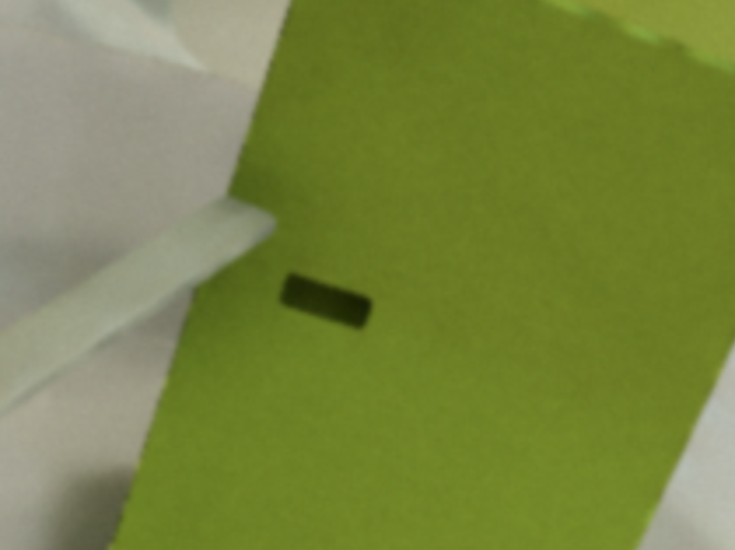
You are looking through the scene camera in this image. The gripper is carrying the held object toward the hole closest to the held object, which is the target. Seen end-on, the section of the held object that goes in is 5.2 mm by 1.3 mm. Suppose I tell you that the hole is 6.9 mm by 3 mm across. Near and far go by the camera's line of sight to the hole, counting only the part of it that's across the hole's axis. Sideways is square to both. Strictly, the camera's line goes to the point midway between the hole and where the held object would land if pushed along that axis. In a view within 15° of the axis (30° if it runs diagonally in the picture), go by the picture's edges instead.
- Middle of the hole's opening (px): (326, 301)
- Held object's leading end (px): (250, 212)
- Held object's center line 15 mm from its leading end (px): (148, 276)
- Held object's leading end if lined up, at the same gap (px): (324, 309)
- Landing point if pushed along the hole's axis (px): (252, 205)
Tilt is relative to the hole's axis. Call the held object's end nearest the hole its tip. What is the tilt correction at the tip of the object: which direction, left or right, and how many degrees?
Left, 19.2°
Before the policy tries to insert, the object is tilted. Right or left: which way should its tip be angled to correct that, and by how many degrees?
Left, 19.2 degrees
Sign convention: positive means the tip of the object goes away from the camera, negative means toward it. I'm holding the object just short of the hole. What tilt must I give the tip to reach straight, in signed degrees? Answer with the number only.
-1.7
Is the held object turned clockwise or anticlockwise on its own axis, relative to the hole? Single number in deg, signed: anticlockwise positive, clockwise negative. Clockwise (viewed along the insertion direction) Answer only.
4.4
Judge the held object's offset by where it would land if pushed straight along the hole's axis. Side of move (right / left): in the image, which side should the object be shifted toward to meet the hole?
Right
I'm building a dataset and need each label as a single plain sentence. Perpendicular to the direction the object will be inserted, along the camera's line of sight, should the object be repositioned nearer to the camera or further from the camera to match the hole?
It should be repositioned further from the camera.
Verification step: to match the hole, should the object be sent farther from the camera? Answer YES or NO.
YES
